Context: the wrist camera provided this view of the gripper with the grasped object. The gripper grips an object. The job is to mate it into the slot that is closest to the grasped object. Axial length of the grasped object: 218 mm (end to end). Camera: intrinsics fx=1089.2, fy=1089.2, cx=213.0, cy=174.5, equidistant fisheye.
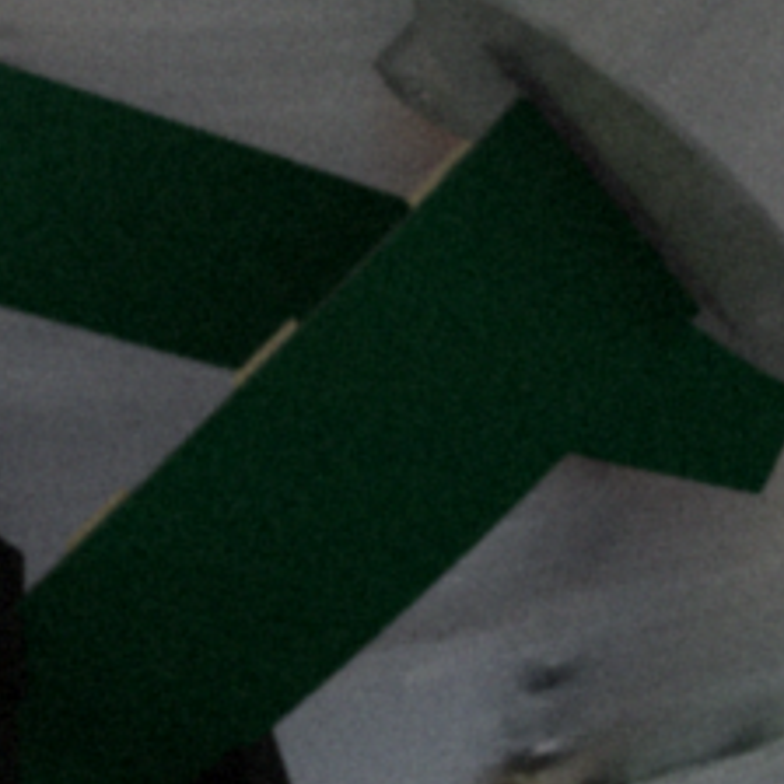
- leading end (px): (615, 204)
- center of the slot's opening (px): (623, 199)
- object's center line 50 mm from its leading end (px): (237, 585)
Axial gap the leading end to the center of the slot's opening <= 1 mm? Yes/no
yes
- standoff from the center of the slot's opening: 0.4 mm
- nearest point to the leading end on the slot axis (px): (620, 202)
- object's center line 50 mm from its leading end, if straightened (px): (239, 590)
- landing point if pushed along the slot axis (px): (618, 201)
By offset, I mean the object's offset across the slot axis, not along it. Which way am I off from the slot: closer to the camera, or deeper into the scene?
Deeper into the scene.
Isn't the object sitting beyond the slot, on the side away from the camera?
Yes
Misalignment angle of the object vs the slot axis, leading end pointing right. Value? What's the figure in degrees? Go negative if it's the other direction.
1
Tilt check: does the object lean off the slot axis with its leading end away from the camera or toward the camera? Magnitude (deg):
toward, 1 deg
